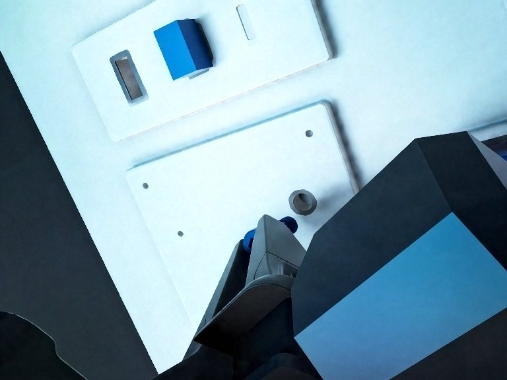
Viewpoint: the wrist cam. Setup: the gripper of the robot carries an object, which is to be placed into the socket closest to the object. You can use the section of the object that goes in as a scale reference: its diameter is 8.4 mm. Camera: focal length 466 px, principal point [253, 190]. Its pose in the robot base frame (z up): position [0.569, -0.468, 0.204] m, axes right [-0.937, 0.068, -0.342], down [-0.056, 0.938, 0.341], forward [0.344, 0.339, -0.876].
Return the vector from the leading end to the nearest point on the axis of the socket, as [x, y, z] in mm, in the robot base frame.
[-3.4, -6.7, 0.0]

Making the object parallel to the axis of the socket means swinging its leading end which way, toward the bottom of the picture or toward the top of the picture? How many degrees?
Hard to tell from this view: probably between 20° up and 9° down. I'd look again from closer, or from another side.

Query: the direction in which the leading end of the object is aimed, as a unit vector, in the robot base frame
[-0.19, 0.12, -0.97]

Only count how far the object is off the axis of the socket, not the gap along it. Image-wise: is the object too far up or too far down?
Too far down

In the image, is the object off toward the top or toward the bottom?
Bottom

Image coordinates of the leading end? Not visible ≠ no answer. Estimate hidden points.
[289, 225]

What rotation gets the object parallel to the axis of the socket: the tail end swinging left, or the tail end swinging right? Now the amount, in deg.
Hard to tell from this view: probably between 2° right and 30° right. A closer look or another angle would help.

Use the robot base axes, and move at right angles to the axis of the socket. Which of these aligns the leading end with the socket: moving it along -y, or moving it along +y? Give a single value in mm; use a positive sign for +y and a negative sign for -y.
-6.7

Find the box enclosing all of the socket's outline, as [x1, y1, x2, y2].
[293, 193, 312, 211]

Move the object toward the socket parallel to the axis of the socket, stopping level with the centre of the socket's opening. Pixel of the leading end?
[295, 215]

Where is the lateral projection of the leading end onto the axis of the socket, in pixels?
[296, 211]

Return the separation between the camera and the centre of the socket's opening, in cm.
21.1 cm

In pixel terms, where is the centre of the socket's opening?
[302, 202]

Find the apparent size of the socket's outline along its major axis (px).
20 px

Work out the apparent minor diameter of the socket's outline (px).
17 px

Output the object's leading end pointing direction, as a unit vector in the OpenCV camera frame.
[0.52, -0.21, 0.83]

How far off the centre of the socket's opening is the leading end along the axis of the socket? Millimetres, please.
10.6 mm
